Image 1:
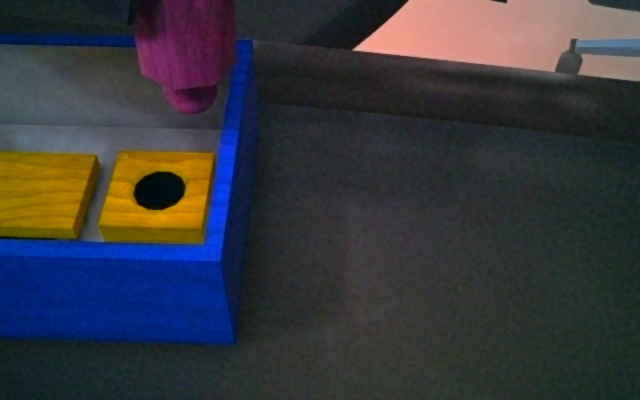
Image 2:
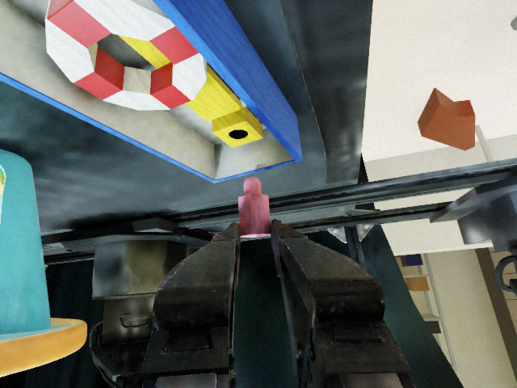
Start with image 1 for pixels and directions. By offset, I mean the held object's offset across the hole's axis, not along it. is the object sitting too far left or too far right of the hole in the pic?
too far right

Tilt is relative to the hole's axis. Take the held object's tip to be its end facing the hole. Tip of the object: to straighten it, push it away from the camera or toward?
Toward

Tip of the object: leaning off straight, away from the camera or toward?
Away

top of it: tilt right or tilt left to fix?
left
